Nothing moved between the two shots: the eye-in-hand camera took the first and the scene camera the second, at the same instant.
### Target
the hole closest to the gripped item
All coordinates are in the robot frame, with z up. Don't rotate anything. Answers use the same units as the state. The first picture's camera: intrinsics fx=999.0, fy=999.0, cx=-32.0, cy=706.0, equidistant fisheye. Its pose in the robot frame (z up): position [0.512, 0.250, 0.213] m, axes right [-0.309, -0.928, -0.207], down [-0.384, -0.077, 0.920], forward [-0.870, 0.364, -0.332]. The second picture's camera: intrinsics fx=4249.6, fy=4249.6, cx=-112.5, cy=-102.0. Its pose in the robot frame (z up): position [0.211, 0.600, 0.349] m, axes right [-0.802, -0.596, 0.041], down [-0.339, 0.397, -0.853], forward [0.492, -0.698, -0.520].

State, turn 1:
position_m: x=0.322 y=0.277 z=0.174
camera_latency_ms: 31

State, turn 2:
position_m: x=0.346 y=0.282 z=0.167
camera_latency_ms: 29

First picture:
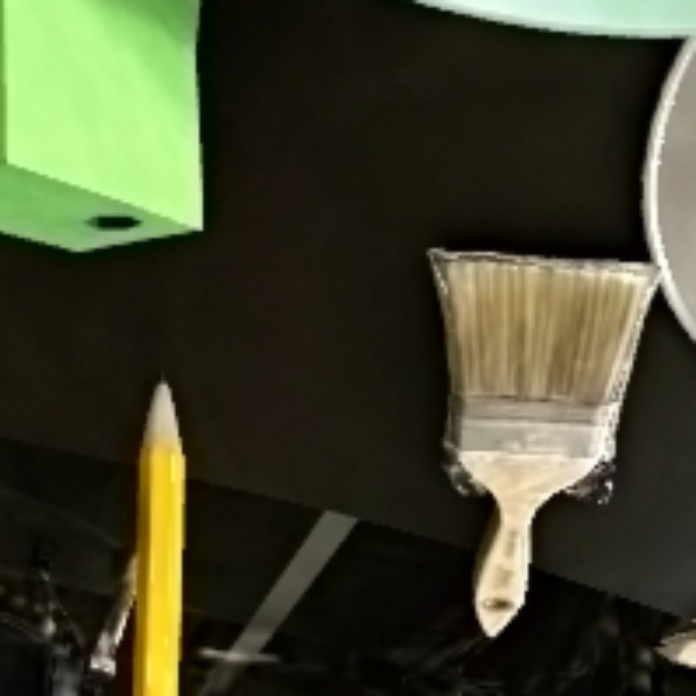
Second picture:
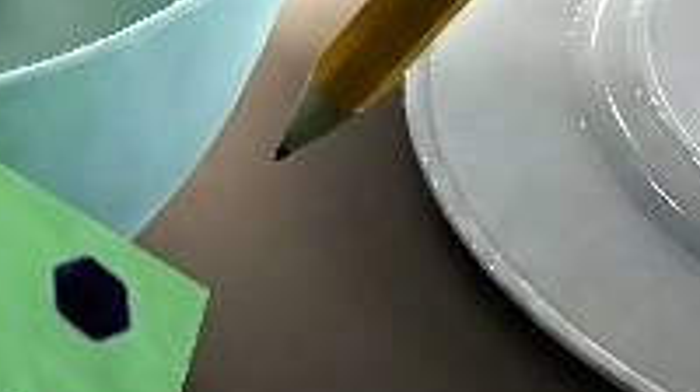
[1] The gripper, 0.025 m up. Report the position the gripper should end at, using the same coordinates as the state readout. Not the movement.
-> x=0.346 y=0.282 z=0.192

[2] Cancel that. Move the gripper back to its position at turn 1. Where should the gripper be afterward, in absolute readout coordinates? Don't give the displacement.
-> x=0.322 y=0.277 z=0.174
